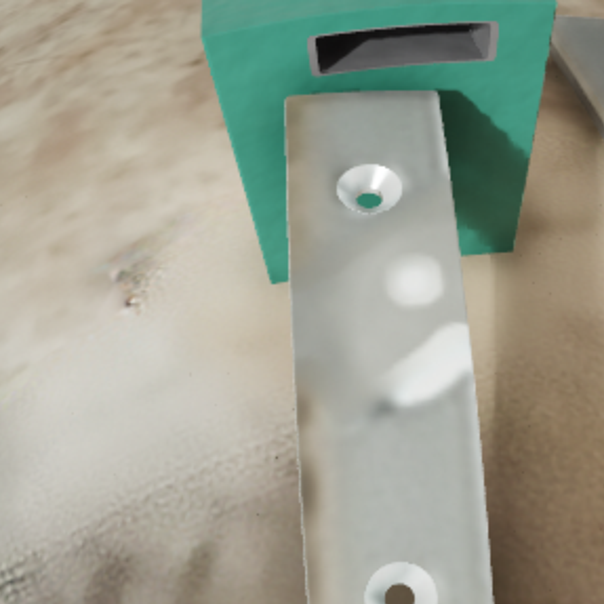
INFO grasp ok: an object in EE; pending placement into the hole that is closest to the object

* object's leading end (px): [361, 98]
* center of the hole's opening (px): [404, 45]
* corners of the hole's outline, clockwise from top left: [314, 37], [491, 22], [488, 59], [319, 74]
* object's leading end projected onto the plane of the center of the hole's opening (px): [357, 84]
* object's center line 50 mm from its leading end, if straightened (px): [422, 324]
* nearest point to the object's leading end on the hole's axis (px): [410, 58]
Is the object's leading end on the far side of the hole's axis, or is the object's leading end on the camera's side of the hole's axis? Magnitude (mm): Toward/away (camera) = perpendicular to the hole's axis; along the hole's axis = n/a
far side, 5.2 mm
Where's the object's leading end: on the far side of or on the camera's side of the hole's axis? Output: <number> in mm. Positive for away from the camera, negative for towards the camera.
5.2
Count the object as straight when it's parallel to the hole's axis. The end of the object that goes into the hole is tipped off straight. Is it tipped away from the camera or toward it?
toward
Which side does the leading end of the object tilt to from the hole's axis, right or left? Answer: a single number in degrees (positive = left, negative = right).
-8
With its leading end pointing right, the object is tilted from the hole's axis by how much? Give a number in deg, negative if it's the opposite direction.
8
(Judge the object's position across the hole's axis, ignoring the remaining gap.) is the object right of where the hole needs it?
no
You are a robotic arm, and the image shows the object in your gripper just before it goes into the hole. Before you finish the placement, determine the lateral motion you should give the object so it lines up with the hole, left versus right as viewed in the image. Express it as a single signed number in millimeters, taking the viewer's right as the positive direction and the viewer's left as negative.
+9.1 mm
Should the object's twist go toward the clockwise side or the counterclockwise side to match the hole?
counterclockwise
